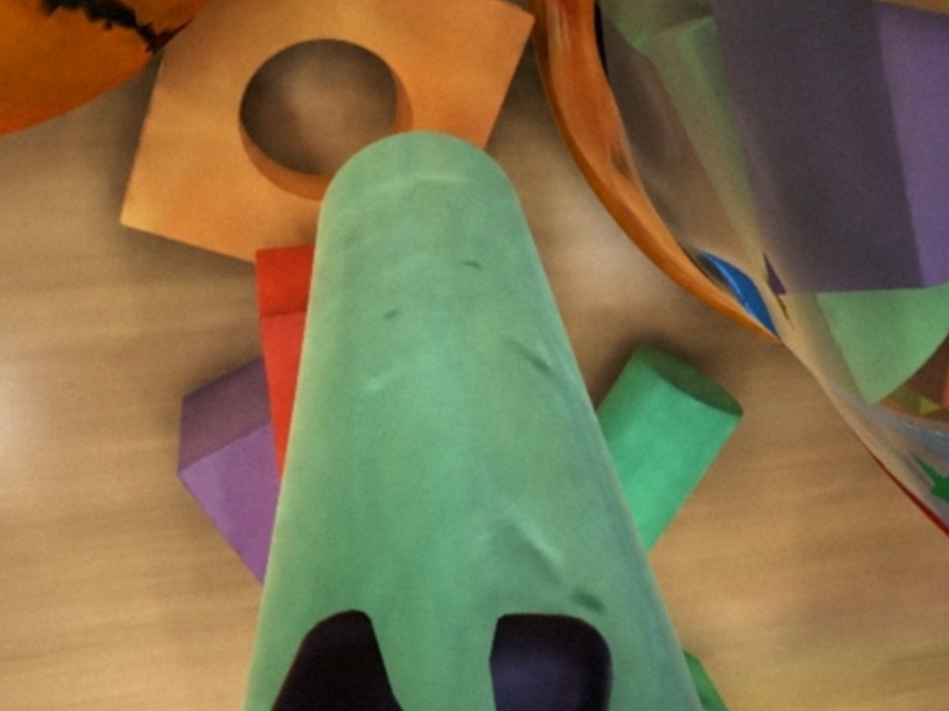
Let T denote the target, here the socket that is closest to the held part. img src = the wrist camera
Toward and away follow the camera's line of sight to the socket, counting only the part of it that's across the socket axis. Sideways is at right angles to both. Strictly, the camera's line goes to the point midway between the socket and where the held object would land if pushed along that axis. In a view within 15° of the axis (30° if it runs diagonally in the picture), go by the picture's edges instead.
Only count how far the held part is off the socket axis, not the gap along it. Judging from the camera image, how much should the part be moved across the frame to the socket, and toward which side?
8.3 mm toward the left
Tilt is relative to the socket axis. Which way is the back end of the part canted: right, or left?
It's canted left.
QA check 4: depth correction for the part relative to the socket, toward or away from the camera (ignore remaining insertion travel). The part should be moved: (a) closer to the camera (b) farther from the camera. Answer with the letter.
a
